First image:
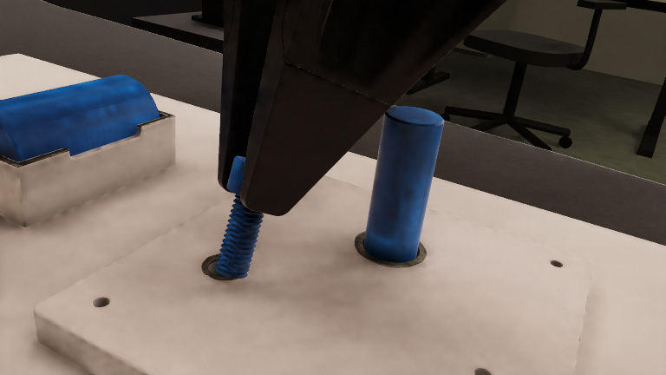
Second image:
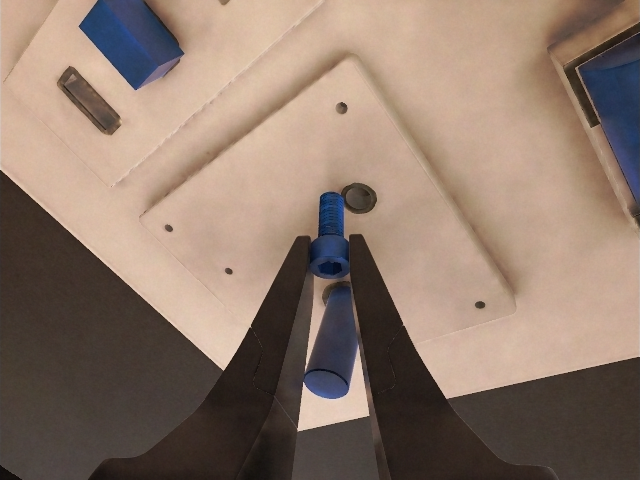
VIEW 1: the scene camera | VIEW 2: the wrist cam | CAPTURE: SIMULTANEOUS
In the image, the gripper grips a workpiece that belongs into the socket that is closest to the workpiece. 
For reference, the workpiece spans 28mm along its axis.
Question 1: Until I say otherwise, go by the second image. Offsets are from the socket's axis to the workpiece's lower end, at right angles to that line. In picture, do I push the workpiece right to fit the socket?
Yes
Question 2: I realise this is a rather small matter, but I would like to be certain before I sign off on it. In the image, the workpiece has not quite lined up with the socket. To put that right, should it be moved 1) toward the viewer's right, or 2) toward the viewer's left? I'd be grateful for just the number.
1
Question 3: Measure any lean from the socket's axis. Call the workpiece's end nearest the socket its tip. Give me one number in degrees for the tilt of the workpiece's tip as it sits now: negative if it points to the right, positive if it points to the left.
+15.2°
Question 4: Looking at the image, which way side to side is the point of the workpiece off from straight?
Left
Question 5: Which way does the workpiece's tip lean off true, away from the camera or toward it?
Toward
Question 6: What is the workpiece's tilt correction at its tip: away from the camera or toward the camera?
The tip needs 12.6° away from the camera.
